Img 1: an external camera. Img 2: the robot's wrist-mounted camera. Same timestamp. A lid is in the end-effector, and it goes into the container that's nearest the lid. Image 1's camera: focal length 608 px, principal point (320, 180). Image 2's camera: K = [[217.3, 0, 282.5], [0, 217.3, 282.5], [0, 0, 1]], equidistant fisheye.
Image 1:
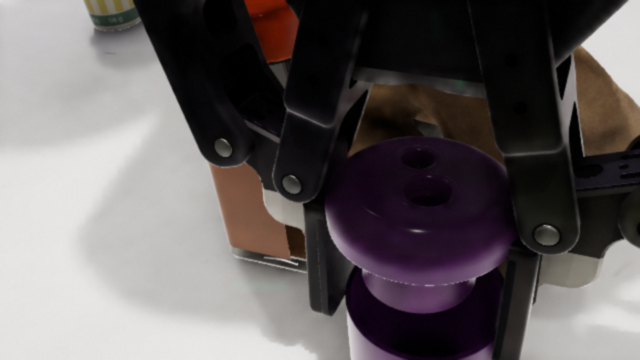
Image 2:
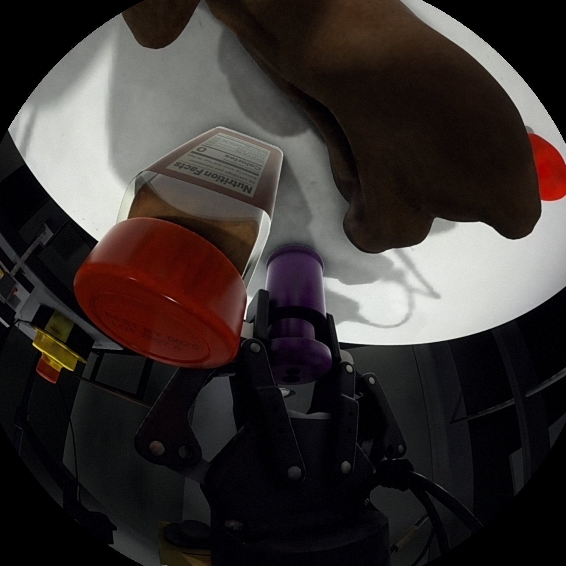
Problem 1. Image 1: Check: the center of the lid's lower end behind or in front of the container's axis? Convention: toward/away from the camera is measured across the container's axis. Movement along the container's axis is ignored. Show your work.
Image 1: leading end at (418, 270), container at (426, 292)
Image 2: leading end at (291, 331), container at (293, 324)
Let g be the gap along the axis, d the offset away from image 1's camera, and s the offset to the right in image 1
s ≈ -2.3 mm
In image 1 it looks 5.4 mm out along the axis: 0.64 g + 0.77 d + 0.01 s = 5.4
In image 2 it looks 4.3 mm out along the axis: 0.86 g - 0.49 d + 0.14 s = 4.3
Solving: g = 6.4 mm, d = 1.7 mm
Answer: Behind
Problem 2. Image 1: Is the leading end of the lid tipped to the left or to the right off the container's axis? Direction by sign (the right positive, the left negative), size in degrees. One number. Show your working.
Leading end at (418, 270)
30 mm back along its center line: (423, 176)
If it were straight, that would be at (420, 181)
The difference has a component of 3.0 px to the right
At about 4.43 px/mm, that's 3.0 / 4.43 = 0.7 mm
Its tail end leans asin(0.7 / 30) = 1° that way, so its leading end points to the left
Answer: -1
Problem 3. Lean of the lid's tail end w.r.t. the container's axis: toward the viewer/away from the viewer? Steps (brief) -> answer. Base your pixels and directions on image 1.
If it were straight, the lid would be seen about 42° from end-on
It's seen about 46° from end-on
Its tail end leans 46 - 42 = 4° away from the viewer, so its leading end points toward the viewer
Answer: Away
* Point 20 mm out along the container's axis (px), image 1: (428, 238)
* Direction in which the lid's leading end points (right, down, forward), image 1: [0.05, 0.81, 0.59]
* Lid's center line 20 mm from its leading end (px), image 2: (291, 360)
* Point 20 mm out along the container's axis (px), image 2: (293, 352)
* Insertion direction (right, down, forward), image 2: [0.05, -0.75, 0.66]
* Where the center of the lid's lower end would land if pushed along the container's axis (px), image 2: (291, 322)
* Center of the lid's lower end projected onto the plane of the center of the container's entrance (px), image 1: (417, 286)
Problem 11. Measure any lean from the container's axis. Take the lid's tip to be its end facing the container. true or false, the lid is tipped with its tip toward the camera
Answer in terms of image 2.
false
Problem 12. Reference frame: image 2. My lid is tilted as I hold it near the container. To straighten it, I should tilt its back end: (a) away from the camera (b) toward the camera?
a
